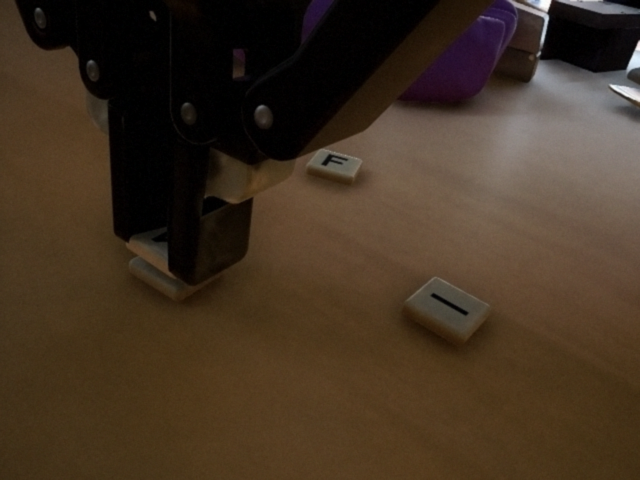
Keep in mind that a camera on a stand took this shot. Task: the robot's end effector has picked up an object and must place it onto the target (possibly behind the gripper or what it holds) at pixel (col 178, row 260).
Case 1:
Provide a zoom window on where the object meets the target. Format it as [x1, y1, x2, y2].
[90, 190, 260, 360]
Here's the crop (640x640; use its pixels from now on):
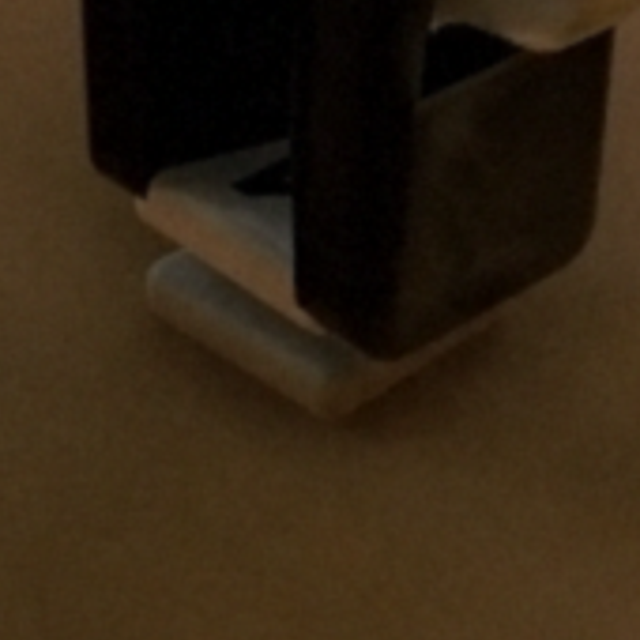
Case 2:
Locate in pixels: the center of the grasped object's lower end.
(324, 246)
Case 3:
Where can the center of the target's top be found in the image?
(334, 265)
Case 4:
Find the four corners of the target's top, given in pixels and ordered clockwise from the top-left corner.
(137, 263), (335, 163), (522, 268), (331, 384)
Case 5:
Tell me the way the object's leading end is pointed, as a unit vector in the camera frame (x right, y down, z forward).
[-0.27, 0.88, 0.39]
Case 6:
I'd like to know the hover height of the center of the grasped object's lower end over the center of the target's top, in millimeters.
4 mm
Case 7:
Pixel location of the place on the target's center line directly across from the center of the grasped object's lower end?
(335, 217)
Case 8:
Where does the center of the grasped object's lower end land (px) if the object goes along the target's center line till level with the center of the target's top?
(323, 295)
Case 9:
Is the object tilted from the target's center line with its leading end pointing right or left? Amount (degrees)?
left, 9°
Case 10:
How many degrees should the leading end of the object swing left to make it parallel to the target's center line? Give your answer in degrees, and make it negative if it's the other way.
-9
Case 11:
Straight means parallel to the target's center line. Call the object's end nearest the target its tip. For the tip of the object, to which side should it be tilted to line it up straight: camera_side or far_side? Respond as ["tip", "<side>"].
["tip", "far_side"]
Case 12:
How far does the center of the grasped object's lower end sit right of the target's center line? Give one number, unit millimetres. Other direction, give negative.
-1
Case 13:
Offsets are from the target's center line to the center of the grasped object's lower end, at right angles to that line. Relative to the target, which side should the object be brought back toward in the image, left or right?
Right
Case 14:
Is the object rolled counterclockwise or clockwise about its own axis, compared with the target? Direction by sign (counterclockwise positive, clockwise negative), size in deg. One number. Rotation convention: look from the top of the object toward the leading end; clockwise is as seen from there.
-2
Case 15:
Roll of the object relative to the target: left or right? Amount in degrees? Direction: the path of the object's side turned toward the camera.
left, 2°
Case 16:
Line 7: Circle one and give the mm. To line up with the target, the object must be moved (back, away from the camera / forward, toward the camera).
Back, away from the camera, 4 mm
